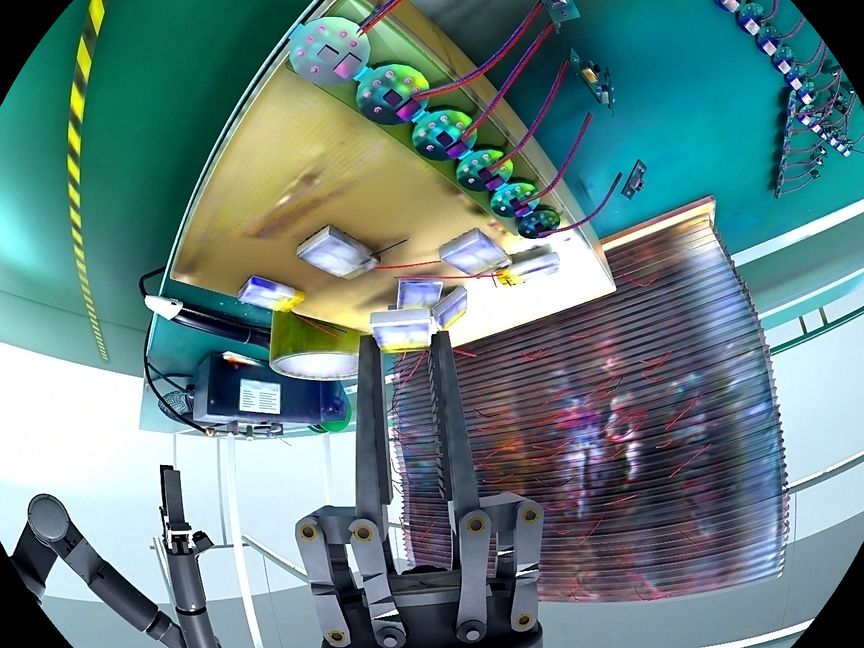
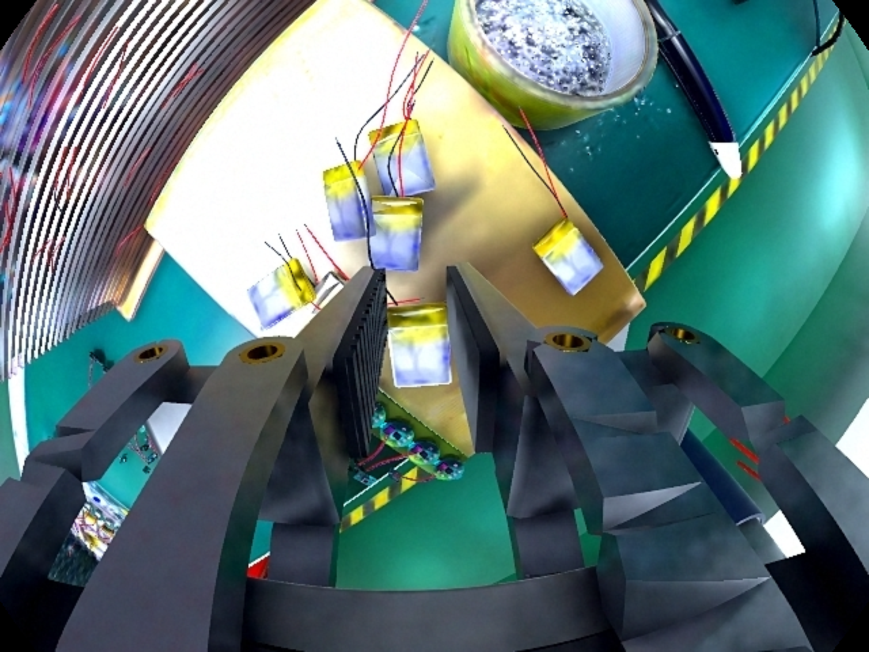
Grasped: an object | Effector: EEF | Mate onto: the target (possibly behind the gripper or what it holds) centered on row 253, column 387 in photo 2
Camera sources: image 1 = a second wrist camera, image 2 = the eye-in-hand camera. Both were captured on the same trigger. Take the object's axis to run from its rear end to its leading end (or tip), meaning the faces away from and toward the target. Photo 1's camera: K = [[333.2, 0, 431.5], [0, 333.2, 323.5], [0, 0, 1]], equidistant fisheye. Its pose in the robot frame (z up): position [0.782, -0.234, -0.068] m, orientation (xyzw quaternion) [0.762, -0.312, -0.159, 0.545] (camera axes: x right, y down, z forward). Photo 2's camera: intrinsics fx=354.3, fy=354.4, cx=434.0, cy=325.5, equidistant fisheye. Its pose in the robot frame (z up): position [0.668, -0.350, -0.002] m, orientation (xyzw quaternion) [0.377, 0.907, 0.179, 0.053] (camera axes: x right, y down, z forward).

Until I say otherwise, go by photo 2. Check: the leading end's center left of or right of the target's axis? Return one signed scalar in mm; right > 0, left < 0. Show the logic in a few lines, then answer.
Leading end at (379, 273), target at (387, 253)
Gap along the axis ≈ 33.5 mm
Pushed straight on, it lands at (388, 254)
Its miss has a component of 0.9 px right
Scale that way ≈ 2.45 px/mm
Offset = 0.9 / 2.45 = 0.4 mm
Final answer: 0.4
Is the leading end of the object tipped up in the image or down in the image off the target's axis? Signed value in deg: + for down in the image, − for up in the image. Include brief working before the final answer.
Leading end at (379, 273)
10 mm back along its center line: (376, 282)
If it were straight, that would be at (376, 280)
The difference has a component of 2.0 px down in the image
At about 3.35 px/mm, that's 2.0 / 3.35 = 0.6 mm
Its rear end leans asin(0.6 / 10) = 3° that way, so its leading end points up in the image
Final answer: -3
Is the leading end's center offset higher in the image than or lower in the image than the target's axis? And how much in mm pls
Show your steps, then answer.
Leading end at (379, 273), target at (387, 253)
Gap along the axis ≈ 33.5 mm
Pushed straight on, it lands at (388, 254)
Its miss has a component of 1.7 px down in the image
Scale that way ≈ 2.41 px/mm
Offset = 1.7 / 2.41 = 0.7 mm
Final answer: 0.7 mm lower
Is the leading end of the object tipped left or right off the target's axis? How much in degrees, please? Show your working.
Leading end at (379, 273)
10 mm back along its center line: (376, 282)
If it were straight, that would be at (376, 280)
The difference has a component of 0.3 px right
At about 3.42 px/mm, that's 0.3 / 3.42 = 0.1 mm
Its rear end leans asin(0.1 / 10) = 1° that way, so its leading end points left
Final answer: 1° left
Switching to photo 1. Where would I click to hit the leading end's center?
(431, 346)
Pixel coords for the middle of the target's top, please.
(425, 279)
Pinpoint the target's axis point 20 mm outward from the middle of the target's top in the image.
(429, 318)
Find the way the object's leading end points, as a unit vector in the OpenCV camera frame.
[-0.09, -0.91, 0.41]
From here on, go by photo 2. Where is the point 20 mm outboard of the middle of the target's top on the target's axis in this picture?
(382, 262)
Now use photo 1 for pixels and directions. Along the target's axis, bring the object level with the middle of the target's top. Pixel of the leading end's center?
(424, 278)
